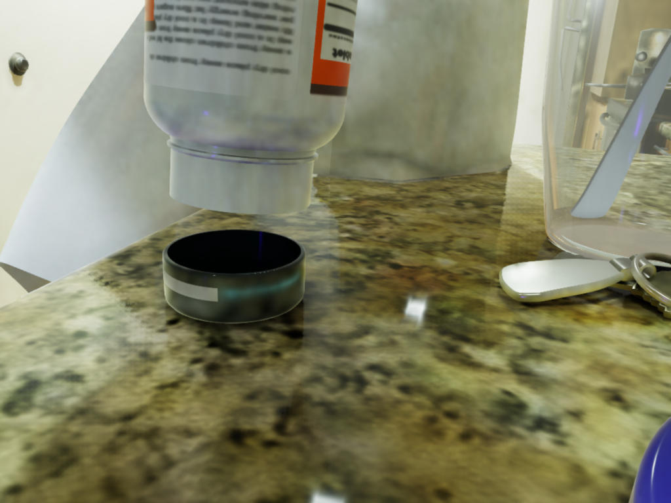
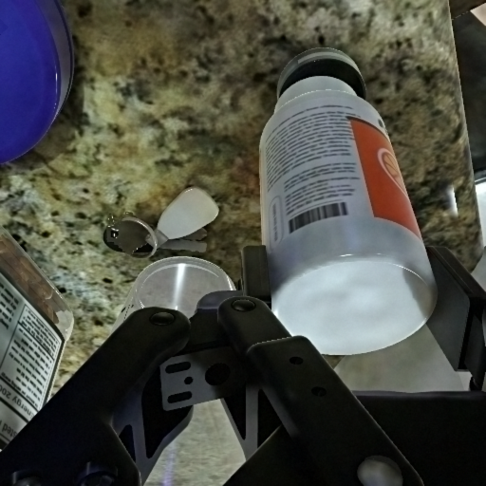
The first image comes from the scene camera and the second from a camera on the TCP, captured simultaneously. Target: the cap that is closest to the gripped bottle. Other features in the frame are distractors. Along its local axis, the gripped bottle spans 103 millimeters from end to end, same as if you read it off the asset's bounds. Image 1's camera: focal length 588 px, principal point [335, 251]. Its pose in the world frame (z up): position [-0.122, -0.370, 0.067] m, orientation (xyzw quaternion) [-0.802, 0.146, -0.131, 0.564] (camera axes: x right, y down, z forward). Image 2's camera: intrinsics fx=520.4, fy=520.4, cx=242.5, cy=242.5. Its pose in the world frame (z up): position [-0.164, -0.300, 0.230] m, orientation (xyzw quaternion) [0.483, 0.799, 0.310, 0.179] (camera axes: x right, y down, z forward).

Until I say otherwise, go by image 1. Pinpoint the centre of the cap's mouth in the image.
[235, 249]

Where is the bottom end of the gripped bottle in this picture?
[241, 197]

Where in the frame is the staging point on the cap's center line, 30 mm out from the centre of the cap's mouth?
[234, 143]

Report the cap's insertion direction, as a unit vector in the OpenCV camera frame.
[-0.05, 0.94, 0.33]

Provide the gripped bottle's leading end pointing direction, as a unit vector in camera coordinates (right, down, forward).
[-0.11, 0.95, 0.28]

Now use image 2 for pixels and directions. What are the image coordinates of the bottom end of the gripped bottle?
[316, 115]

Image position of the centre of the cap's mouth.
[322, 101]

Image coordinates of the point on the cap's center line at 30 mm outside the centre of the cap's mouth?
[331, 135]

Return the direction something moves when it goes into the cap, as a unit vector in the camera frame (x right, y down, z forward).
[-0.01, -0.67, 0.74]

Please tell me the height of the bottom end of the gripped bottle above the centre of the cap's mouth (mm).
16

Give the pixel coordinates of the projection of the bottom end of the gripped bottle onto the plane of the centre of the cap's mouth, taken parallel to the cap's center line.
[312, 97]

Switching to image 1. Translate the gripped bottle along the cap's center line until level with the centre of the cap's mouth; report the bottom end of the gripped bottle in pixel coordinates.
[241, 255]

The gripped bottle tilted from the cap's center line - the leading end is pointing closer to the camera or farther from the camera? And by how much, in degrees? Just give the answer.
2° closer

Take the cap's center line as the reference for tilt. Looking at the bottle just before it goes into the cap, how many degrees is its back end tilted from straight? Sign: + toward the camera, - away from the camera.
-2°

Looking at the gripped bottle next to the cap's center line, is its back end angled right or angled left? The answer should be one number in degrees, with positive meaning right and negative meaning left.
4

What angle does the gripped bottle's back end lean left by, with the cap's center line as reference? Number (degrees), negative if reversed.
-4

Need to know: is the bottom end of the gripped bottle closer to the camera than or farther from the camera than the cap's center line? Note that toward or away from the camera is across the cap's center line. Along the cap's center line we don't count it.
closer

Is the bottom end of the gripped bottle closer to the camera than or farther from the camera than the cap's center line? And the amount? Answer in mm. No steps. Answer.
5 mm closer

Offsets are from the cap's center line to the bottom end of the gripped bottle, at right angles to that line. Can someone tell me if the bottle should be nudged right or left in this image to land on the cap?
It should be nudged left.

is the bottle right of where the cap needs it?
yes

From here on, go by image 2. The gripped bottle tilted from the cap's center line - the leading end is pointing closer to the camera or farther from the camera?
closer
